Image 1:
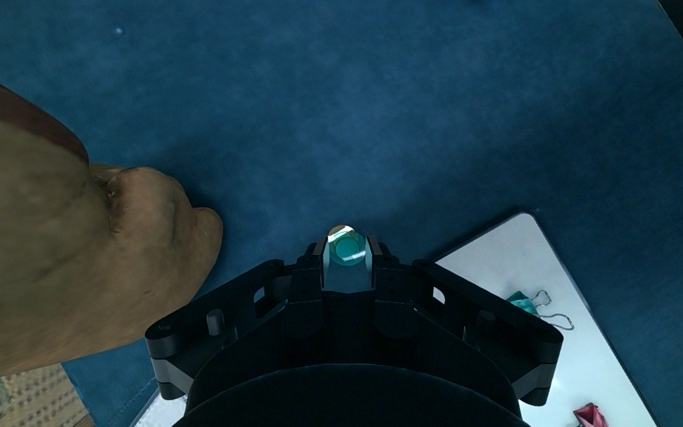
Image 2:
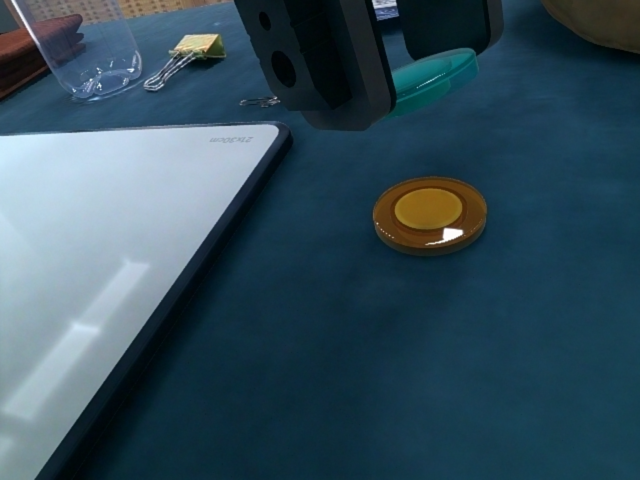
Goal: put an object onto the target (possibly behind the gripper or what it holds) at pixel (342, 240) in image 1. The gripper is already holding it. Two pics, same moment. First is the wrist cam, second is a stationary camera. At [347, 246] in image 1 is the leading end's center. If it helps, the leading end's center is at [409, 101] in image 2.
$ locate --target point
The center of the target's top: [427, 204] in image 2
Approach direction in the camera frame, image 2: [0.20, 0.74, 0.64]
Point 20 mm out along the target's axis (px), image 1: [342, 244]
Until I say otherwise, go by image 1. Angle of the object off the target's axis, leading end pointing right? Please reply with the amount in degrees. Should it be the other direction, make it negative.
-1
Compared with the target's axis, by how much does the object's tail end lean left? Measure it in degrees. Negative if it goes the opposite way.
-1
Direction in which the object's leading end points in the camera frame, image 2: [0.40, 0.82, 0.42]
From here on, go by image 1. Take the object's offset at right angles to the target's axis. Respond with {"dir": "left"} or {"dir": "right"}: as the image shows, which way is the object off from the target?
{"dir": "right"}
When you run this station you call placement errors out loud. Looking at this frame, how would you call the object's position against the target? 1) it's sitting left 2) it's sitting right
2
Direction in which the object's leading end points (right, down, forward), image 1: [0.02, -0.32, 0.95]
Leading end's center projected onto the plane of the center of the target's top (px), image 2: [417, 213]
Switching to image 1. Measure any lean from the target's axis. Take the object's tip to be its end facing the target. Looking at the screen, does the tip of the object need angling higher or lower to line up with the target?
Lower
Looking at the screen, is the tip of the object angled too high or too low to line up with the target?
Too high
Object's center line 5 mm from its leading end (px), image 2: [402, 79]
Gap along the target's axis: 32.0 mm
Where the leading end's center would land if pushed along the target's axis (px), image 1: [347, 240]
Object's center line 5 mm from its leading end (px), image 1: [347, 249]
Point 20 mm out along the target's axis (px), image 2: [424, 140]
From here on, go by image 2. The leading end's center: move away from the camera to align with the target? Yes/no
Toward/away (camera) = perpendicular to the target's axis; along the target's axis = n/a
Yes
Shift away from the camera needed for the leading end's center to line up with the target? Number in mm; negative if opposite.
3.6
